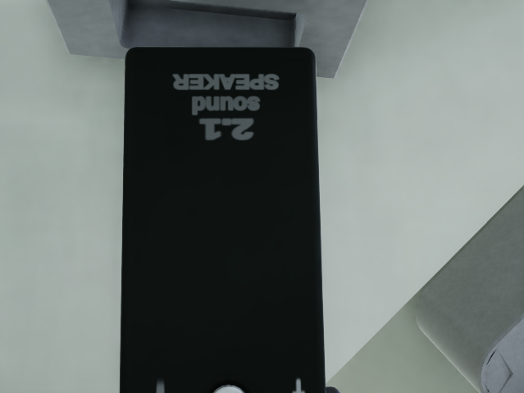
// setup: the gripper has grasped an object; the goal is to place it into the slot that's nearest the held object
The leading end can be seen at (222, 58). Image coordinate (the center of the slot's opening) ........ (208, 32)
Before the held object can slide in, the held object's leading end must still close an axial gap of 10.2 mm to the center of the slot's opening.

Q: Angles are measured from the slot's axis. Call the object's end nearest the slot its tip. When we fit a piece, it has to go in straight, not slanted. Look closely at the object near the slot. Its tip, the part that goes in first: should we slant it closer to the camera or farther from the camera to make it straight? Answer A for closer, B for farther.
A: B
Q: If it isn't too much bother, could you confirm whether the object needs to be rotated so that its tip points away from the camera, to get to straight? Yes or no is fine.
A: Yes
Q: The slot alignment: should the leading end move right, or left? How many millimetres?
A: left, 3.5 mm
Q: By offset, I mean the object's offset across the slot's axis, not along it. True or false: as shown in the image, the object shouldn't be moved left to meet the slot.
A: False
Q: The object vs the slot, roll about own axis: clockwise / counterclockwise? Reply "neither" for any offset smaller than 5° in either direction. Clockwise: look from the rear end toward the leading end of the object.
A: neither
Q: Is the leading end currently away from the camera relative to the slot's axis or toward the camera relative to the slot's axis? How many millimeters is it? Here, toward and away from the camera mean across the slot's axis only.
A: toward, 4.8 mm
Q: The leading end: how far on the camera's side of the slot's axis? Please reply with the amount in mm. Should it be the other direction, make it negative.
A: 4.8
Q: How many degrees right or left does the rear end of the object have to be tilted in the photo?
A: 5° left.
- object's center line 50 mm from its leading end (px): (223, 286)
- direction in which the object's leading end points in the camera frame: [-0.02, -0.99, 0.12]
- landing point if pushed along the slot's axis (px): (224, 20)
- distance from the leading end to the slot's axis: 5.9 mm
